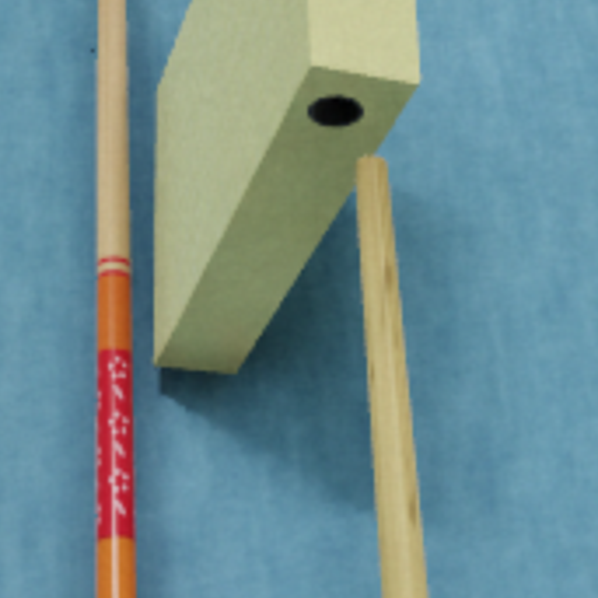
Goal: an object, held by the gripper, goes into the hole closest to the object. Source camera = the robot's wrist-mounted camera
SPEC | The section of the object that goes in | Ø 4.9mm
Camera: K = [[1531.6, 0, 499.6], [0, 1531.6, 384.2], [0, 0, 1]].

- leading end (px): (370, 159)
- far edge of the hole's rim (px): (336, 125)
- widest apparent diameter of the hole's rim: 47 px
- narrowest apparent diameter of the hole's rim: 27 px
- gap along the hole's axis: 7.1 mm
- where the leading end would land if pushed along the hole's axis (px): (367, 110)
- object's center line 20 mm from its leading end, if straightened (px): (378, 305)
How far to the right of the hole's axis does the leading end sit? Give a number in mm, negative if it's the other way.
+4.0
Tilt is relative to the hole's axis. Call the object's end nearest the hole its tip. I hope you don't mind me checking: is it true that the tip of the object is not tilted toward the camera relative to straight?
No
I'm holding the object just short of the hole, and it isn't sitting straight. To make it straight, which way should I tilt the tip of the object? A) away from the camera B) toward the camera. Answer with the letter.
A
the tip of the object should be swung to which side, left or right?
right
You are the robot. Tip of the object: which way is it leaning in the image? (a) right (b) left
b
